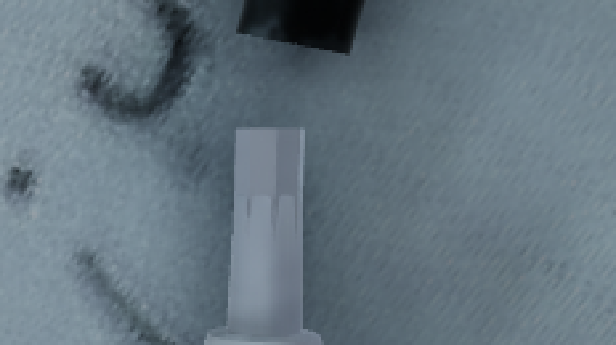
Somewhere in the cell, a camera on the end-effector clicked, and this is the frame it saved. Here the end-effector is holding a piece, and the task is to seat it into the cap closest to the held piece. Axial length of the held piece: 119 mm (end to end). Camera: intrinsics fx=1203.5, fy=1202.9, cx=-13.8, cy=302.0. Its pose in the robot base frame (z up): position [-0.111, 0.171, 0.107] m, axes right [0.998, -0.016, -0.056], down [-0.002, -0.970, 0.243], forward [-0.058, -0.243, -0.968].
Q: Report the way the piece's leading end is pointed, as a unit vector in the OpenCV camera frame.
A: [0.00, -0.99, -0.13]
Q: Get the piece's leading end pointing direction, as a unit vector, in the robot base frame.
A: [0.01, 0.99, -0.11]
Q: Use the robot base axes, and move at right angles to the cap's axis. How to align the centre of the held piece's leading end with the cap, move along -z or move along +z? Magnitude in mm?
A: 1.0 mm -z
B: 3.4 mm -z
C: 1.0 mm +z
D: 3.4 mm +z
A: B
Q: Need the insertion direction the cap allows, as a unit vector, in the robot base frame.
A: [0.20, 0.98, 0.00]
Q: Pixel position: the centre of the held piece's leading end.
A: [270, 129]
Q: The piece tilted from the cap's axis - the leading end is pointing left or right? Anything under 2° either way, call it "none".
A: left
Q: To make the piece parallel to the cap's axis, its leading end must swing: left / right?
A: right
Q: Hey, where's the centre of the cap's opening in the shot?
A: [292, 44]
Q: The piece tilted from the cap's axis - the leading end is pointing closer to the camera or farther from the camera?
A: farther
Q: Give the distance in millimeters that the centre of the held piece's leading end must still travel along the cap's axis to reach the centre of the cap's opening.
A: 11.3 mm
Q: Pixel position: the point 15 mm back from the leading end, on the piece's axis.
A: [266, 241]
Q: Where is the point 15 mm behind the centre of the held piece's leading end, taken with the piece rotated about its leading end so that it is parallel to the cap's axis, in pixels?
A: [243, 238]
